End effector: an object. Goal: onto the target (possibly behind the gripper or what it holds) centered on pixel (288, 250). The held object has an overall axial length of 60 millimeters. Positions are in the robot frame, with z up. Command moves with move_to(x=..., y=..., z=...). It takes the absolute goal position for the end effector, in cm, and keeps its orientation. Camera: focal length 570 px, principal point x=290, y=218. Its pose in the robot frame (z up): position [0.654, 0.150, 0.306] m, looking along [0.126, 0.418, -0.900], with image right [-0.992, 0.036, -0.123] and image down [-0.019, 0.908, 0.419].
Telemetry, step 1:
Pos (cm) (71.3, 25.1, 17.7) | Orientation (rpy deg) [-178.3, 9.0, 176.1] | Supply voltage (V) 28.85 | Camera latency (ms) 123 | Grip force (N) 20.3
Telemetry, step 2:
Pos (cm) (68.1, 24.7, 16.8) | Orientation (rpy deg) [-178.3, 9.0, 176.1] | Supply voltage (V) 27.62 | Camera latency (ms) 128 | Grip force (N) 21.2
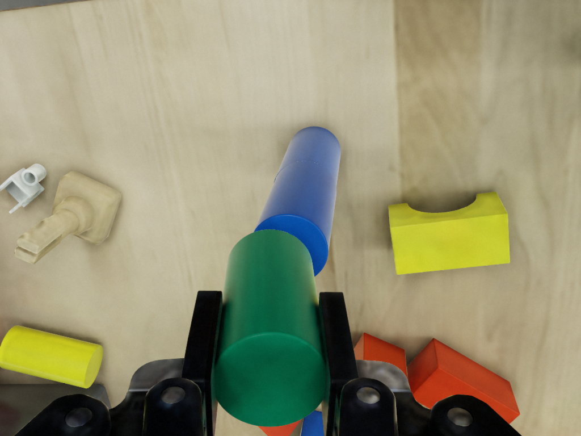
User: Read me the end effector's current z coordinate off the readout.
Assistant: 16.8
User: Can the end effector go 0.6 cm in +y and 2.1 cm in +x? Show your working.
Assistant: Now at (68.1, 24.7, 16.8)
Move by (2.1, 0.6, 0.0)
x: 68.1 + 2.1 = 70.2
y: 24.7 + 0.6 = 25.3
z: 16.8 + 0.0 = 16.8
Answer: move_to(x=70.2, y=25.3, z=16.8)
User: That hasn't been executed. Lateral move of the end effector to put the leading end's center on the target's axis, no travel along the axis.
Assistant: move_to(x=67.7, y=24.9, z=16.8)
